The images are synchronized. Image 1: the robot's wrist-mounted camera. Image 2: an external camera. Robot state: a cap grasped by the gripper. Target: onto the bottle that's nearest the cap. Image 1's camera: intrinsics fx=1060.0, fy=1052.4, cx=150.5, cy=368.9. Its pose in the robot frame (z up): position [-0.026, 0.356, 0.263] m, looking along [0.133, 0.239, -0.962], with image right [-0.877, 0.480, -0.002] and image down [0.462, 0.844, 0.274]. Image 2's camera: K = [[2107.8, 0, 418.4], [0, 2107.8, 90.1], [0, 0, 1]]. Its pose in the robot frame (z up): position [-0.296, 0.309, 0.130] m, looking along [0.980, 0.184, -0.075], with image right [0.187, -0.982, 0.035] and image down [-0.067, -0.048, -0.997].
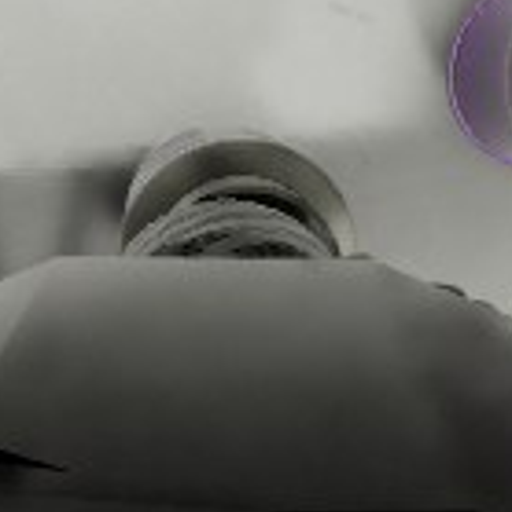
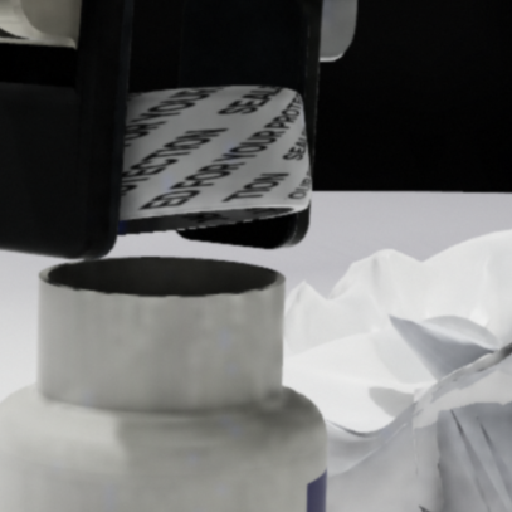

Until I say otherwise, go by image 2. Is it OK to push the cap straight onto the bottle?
Not yet. Swing the cap's back end 7° to the right and 12° toward the viewer, pivoting on its leading end. Move the cap 1.0 mm to the left and 5.2 mm toward the viewer. Then push it straight on.
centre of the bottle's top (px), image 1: (247, 281)
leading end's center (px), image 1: (224, 306)
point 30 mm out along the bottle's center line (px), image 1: (265, 321)
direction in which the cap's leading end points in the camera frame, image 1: [0.05, -0.49, 0.87]
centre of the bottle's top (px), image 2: (162, 275)
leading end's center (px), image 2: (171, 222)
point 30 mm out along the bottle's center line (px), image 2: (168, 56)
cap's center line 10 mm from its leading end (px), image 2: (164, 151)
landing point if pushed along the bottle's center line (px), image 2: (170, 269)
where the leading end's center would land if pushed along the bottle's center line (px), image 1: (222, 298)

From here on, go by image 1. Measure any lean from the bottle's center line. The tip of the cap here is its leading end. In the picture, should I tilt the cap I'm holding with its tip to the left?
Yes

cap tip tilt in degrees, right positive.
3
